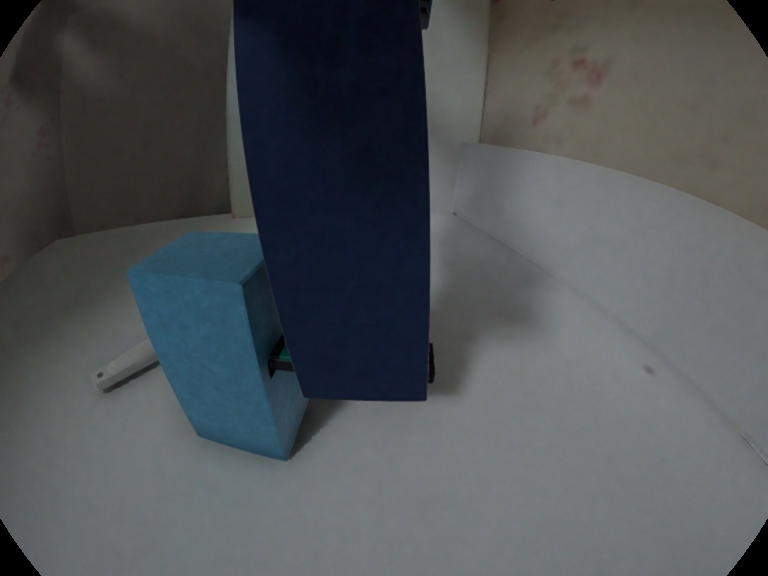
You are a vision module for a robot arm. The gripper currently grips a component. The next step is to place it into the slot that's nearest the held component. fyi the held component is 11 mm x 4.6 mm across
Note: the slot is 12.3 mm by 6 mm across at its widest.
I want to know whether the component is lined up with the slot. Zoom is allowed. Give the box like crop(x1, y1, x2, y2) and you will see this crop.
crop(210, 300, 310, 400)
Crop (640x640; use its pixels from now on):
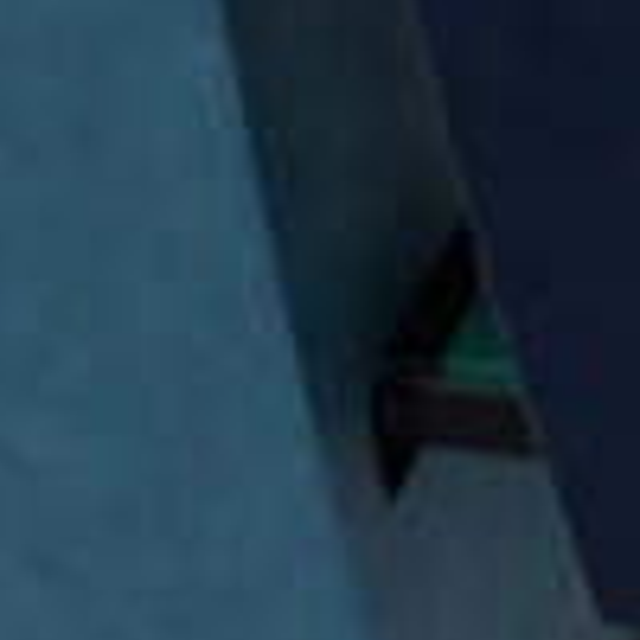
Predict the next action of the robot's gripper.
Tilt the component's rear end 2° down in the image, pivoting on its leading end. Twist it 2° counterclockwise, as seen from its rear end. Move the component 1.5 mm down in the image and 1.8 mm farther from the camera. Then guide it straight in.
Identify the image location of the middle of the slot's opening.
(432, 356)
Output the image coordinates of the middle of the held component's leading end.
(428, 317)
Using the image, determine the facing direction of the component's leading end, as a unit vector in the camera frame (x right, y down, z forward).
[-1.00, -0.06, 0.06]
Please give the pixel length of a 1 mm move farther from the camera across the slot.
8.9
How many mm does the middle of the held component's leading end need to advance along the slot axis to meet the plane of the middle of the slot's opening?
0.3 mm
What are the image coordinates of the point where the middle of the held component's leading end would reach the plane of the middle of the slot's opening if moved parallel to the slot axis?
(421, 316)
